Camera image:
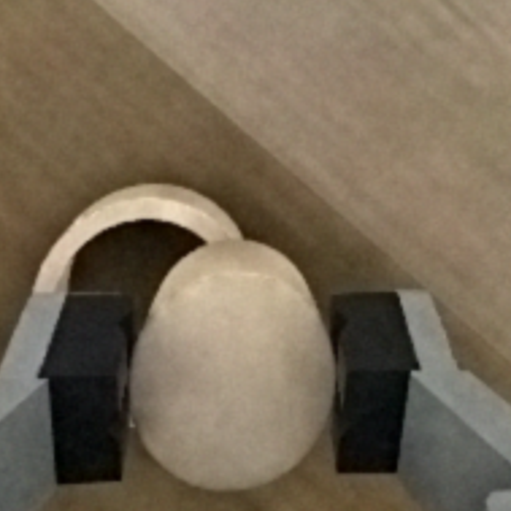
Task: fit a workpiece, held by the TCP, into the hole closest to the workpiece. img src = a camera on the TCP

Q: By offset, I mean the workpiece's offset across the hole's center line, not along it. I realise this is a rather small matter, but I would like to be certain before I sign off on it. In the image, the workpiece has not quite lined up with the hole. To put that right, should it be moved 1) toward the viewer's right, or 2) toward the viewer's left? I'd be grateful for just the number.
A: 2

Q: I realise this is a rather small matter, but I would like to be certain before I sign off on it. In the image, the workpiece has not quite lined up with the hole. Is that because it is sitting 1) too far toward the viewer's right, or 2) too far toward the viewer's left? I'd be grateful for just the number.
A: 1

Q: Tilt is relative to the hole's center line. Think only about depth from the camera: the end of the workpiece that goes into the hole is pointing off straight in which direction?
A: Away from the camera
